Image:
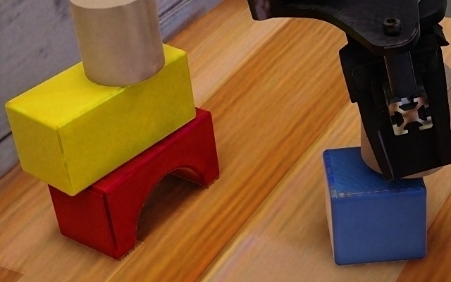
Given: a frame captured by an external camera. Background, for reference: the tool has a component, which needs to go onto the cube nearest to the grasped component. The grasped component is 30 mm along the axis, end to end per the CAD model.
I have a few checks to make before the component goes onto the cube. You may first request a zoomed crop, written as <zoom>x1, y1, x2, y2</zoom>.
<zoom>251, 50, 451, 250</zoom>
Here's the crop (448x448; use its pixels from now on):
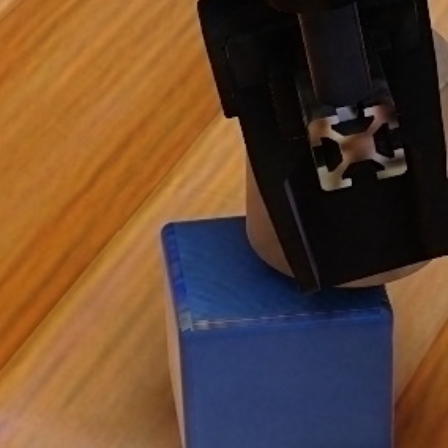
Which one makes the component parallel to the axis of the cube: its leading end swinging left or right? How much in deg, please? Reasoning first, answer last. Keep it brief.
Leading end at [345, 230]
10 mm back along its center line: [346, 174]
If it were straight, that would be at [344, 174]
The difference has a component of 1.9 px right
At about 6.99 px/mm, that's 1.9 / 6.99 = 0.3 mm
Its top leans asin(0.3 / 10) = 2° that way, so its leading end points left
Answer: Right, 2 degrees
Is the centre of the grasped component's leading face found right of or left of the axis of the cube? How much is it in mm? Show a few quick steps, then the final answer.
Leading end at [345, 230], cube at [272, 262]
Gap along the axis ≈ 2.8 mm
Pushed straight on, it lands at [345, 246]
Its miss has a component of 73.4 px right
Scale that way ≈ 6.83 px/mm
Offset = 73.4 / 6.83 = 10.7 mm
Answer: Right, 10.7 mm
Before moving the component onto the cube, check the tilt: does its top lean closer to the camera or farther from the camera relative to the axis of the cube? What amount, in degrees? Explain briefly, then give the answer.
If it were straight, the component would be seen about 56° from end-on
It's seen about 54° from end-on
Its top leans 56 - 54 = 2° closer to the camera, so its leading end points farther from the camera
Answer: Closer, 2 degrees
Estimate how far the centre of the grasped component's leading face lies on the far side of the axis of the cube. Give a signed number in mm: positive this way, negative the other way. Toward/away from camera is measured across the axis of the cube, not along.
+3.9
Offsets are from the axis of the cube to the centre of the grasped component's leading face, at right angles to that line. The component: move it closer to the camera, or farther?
Closer
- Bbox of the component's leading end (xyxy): [246, 175, 445, 290]
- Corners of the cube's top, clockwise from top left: [159, 219], [358, 199], [394, 309], [180, 330]
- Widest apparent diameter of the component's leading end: 200 px
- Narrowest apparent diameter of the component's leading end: 114 px
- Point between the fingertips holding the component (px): [354, 197]
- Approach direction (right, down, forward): [0.11, 0.83, 0.54]
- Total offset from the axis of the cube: 11.4 mm
